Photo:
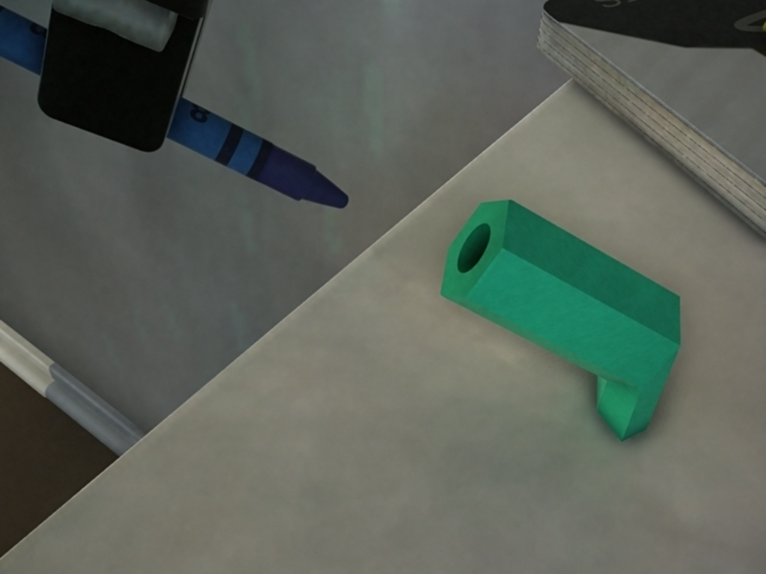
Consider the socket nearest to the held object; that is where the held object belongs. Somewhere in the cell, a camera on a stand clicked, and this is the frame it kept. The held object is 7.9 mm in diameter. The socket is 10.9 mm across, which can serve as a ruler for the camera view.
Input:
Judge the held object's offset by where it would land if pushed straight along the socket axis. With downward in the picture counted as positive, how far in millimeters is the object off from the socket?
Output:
+4.0 mm

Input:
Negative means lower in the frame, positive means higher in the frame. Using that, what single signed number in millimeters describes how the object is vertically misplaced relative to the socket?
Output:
-4.0 mm

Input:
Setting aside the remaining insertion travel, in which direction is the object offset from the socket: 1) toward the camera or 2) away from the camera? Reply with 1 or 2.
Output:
2

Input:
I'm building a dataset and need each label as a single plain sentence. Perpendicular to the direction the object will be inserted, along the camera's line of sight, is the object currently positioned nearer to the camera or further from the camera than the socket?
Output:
It is positioned further from the camera.

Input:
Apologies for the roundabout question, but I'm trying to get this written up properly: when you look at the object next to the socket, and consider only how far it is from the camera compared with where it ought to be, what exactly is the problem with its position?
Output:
It's too far from the camera
